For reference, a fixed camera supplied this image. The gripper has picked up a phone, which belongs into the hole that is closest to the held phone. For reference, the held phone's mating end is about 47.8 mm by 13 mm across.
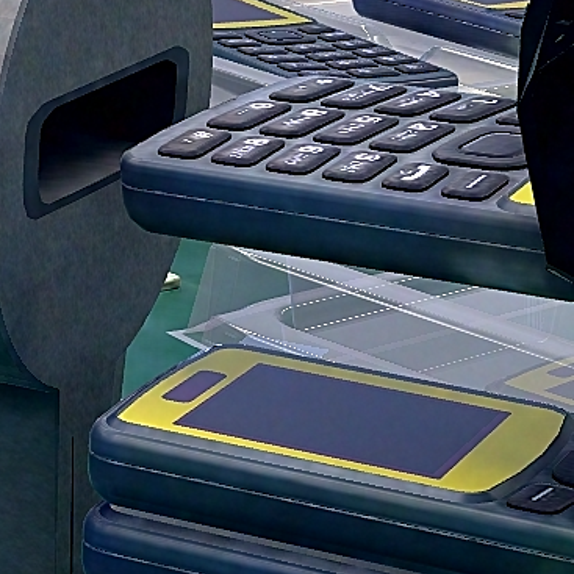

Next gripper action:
Swing the phone's tail end 15 degrees farther from the camera, pivoting on its leading end. Turn it 7 degrees clockwise, as seen from its tail end. Then slide it straight in.

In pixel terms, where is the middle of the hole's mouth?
[110, 129]

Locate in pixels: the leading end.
[197, 144]

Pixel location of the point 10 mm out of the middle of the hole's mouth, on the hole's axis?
[170, 139]

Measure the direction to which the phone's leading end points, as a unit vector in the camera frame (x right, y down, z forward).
[-0.77, -0.12, 0.63]

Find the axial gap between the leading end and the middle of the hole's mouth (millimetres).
14.3

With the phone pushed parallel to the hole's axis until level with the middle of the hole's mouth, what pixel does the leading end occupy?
[109, 129]
